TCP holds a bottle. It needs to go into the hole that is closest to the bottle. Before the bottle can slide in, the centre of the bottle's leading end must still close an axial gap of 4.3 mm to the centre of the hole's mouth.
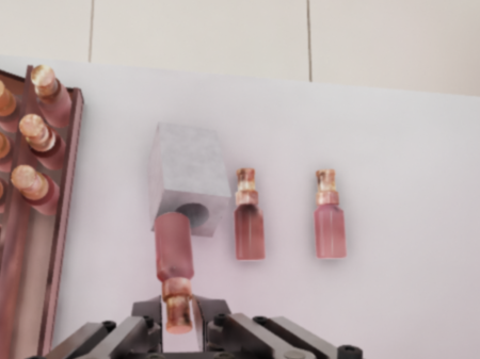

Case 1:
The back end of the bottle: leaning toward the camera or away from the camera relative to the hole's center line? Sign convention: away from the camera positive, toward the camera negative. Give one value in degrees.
10.6
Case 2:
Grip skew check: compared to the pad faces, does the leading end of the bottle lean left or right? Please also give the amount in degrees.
Left, 1.7 degrees
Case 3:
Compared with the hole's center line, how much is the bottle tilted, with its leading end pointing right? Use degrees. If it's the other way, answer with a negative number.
1.5
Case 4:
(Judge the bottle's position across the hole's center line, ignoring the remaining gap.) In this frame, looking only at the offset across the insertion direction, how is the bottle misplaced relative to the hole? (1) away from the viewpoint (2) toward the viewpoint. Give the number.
2
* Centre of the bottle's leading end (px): (171, 220)
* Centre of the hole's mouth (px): (191, 215)
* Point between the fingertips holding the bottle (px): (176, 299)
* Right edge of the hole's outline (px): (209, 213)
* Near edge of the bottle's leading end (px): (170, 211)
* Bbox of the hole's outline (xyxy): [172, 202, 209, 228]
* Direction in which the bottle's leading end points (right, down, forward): [-0.07, -0.84, 0.54]
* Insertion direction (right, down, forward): [-0.09, -0.72, 0.69]
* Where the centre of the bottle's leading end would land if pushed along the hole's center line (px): (171, 214)
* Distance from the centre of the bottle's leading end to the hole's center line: 11.0 mm
